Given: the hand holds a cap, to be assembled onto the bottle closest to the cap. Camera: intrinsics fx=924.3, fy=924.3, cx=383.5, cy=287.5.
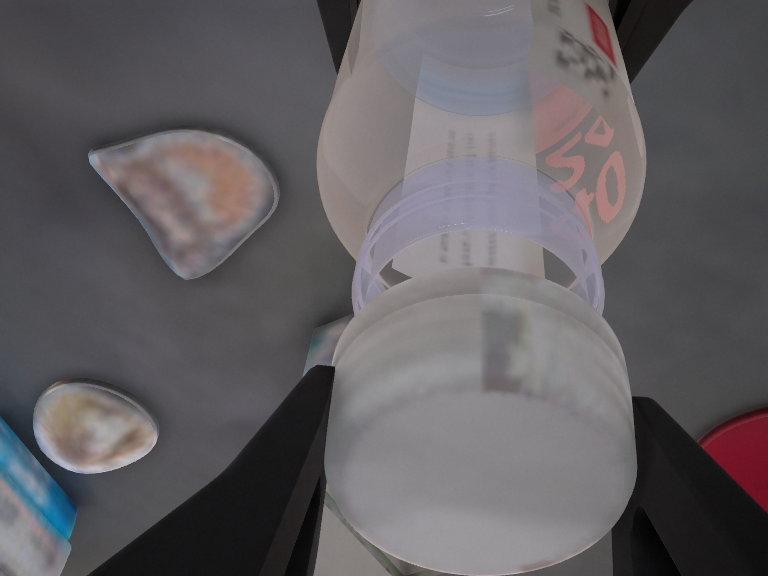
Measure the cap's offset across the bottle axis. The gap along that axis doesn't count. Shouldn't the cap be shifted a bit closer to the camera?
Yes
